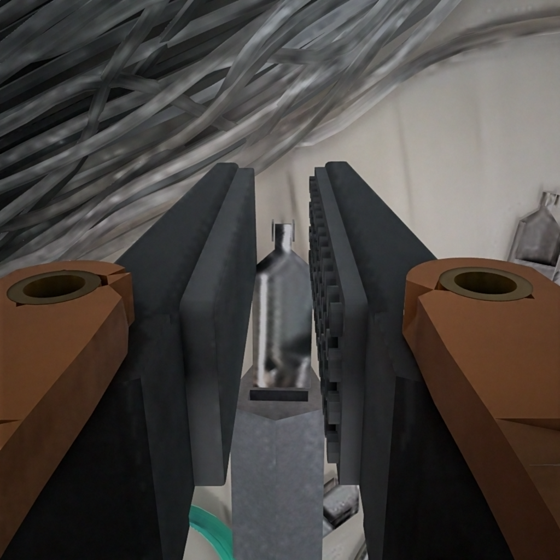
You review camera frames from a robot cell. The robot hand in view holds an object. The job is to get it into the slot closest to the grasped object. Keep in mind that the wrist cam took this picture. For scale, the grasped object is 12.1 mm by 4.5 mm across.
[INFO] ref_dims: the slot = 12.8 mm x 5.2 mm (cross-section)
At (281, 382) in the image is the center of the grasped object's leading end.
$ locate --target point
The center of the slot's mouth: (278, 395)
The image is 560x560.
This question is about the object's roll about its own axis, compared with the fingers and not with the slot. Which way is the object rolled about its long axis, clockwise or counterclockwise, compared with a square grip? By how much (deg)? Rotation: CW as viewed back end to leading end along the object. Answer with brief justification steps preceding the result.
Across its leading end, its midline runs from (253, 382) to (309, 382)
Square in the fingers, that would run from (253, 382) to (309, 383)
So it's rolled about 1° counterclockwise
=> 1° counterclockwise
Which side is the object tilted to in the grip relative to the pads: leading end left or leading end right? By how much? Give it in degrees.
1° left
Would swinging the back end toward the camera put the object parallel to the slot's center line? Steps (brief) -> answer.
If it were straight, the object would be seen about 66° from end-on
It's seen about 61° from end-on
Its back end leans 66 - 61 = 5° toward the camera, so its leading end points away from the camera
=> No
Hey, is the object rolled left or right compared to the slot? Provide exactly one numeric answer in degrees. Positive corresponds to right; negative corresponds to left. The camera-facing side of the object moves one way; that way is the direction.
3
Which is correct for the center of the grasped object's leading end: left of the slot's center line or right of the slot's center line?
Right
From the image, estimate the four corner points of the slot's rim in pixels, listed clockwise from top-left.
(249, 389), (308, 390), (308, 401), (247, 400)
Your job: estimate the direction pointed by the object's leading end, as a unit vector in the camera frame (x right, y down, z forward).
[-0.01, 0.95, 0.31]
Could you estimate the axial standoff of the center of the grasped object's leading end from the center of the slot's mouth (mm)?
2.8
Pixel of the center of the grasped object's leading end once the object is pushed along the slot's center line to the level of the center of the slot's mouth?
(281, 394)
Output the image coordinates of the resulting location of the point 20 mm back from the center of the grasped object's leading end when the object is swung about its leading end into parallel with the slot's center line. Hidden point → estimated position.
(281, 292)
